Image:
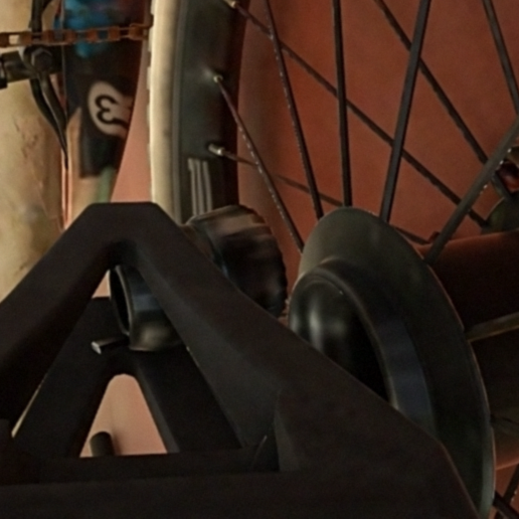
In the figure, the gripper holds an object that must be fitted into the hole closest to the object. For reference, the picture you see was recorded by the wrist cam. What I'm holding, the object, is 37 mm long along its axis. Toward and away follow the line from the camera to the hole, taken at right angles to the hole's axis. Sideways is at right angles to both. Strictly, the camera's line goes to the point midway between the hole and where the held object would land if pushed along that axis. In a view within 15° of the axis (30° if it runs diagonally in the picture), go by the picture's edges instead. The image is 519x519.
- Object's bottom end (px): x=262, y=259
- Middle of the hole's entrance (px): x=332, y=376
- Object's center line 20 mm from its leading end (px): x=172, y=285
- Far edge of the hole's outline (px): x=294, y=377
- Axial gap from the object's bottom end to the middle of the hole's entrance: 6.5 mm
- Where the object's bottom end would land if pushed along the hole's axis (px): x=290, y=255

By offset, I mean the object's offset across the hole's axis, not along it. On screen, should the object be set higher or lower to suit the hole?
lower

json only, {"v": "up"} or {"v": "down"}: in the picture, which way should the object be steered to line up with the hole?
{"v": "down"}

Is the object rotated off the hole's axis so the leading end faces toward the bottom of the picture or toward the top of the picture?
Up

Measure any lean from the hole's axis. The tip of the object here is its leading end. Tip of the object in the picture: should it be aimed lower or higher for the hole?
lower

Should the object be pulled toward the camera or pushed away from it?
pulled

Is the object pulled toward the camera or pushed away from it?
pushed
